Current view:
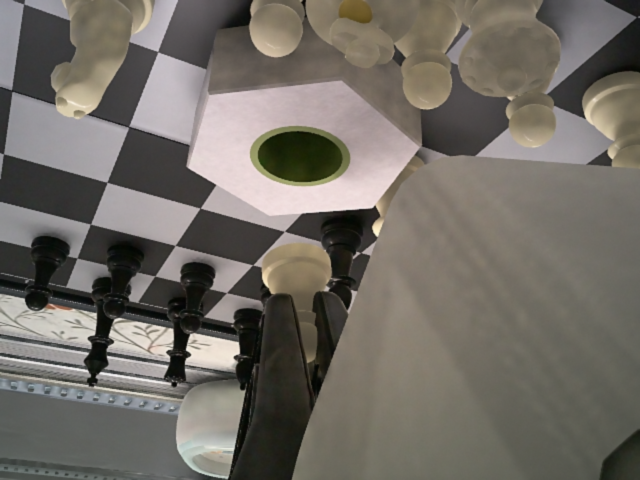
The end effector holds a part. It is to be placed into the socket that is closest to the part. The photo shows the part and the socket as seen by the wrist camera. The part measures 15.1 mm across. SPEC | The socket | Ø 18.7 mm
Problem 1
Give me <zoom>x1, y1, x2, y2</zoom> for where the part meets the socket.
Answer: <zoom>150, 20, 500, 370</zoom>
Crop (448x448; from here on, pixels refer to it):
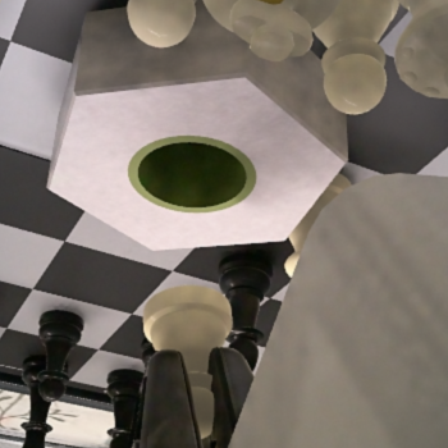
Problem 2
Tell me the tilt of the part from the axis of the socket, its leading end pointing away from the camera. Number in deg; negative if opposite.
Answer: 8
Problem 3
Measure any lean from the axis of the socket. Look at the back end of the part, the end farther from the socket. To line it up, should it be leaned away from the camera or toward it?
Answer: Away
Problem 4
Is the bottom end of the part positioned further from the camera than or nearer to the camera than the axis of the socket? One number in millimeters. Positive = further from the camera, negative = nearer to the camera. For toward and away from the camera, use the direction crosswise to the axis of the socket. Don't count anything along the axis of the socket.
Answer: 10.7
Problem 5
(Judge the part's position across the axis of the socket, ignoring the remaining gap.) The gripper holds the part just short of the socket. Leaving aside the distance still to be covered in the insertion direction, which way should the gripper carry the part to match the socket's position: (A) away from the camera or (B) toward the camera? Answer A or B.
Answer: B
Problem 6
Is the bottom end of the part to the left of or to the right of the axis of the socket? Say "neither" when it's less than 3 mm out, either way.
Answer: neither
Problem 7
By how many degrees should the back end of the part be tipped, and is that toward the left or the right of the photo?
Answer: 6°, toward the left.
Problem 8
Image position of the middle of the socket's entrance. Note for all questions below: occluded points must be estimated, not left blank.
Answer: [192, 176]
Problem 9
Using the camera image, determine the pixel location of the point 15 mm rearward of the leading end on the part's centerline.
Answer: [192, 386]
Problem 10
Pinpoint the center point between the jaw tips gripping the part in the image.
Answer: [190, 375]
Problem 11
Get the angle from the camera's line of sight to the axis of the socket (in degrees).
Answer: 54 degrees
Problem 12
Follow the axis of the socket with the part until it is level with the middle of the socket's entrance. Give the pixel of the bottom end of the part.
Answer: [192, 211]
